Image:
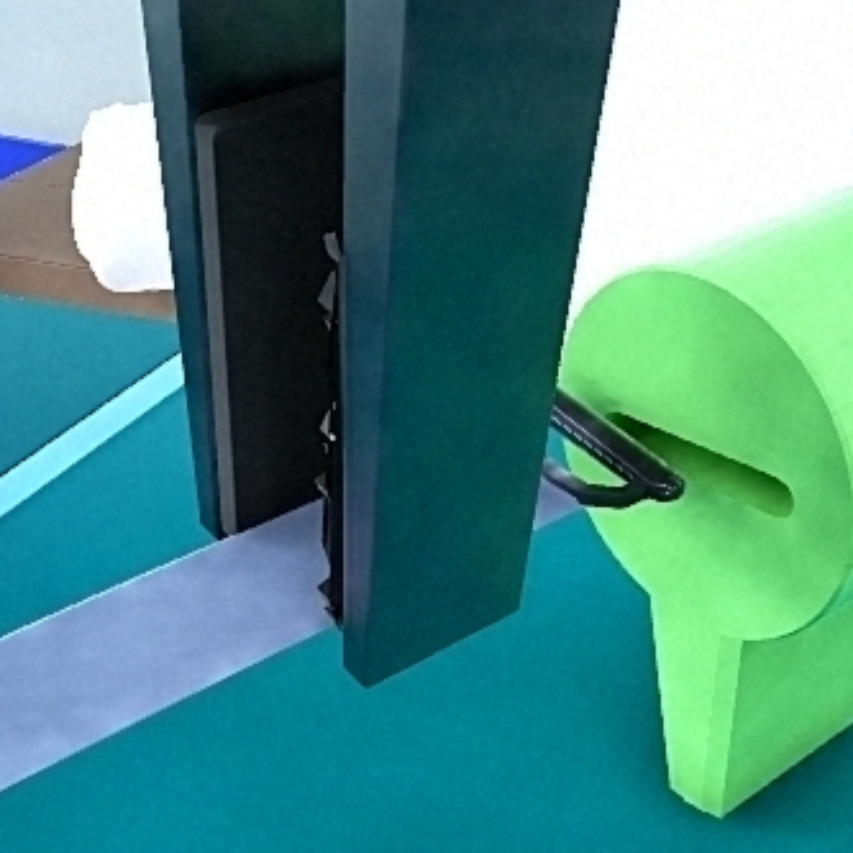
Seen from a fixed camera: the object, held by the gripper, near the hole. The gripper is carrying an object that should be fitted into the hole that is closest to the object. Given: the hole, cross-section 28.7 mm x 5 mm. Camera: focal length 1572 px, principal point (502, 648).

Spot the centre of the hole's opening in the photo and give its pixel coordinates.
(693, 462)

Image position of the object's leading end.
(608, 427)

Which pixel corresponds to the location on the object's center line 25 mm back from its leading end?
(444, 511)

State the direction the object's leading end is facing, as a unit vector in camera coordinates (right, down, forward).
[0.74, -0.43, 0.51]

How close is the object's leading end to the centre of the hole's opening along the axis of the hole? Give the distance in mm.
3.0 mm

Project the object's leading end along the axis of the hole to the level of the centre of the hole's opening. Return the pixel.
(626, 418)

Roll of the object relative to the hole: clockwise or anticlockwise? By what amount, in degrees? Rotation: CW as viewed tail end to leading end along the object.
Clockwise, 13 degrees

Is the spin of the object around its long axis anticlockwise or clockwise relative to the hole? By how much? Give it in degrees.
Clockwise, 13 degrees

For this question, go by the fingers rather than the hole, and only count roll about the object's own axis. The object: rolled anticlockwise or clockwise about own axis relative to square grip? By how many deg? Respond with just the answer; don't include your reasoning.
Clockwise, 1 degree

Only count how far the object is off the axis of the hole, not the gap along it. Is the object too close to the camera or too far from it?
Too far

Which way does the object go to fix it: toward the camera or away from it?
Toward the camera, 7.1 mm.

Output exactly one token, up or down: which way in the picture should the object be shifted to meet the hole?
down

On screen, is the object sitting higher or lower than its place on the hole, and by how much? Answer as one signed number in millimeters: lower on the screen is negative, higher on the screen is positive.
+8.1 mm

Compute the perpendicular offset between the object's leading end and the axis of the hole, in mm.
10.7 mm
